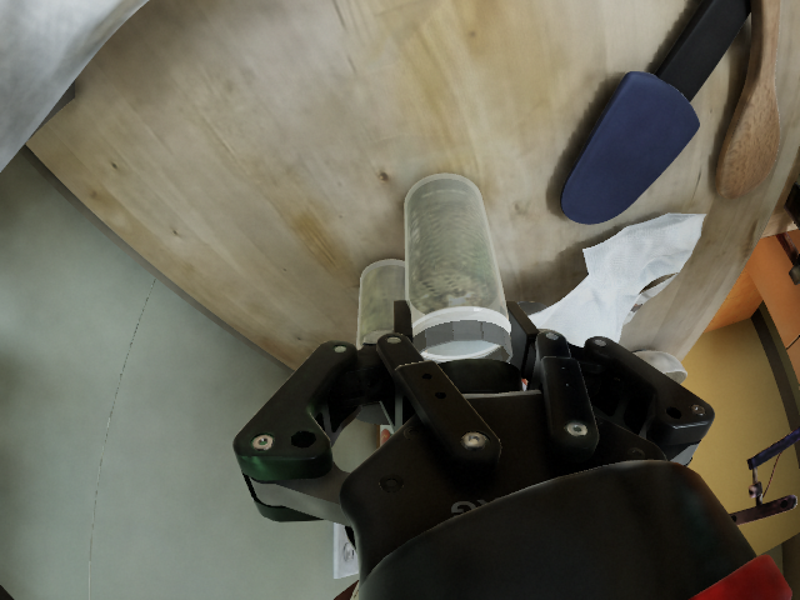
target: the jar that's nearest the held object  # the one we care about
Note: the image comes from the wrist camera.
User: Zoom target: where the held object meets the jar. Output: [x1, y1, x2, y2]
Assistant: [380, 300, 570, 490]
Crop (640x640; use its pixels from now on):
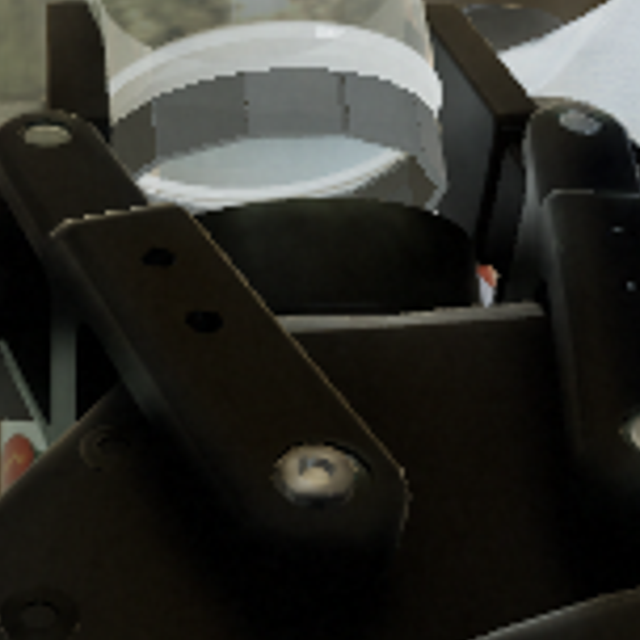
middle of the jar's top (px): (273, 213)
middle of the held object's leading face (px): (278, 283)
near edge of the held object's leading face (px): (269, 198)
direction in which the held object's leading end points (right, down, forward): [-0.01, -0.81, 0.58]
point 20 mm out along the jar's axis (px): (288, 363)
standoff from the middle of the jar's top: 8.2 mm
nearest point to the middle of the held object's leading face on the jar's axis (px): (279, 273)
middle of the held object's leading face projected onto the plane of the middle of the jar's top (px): (272, 225)
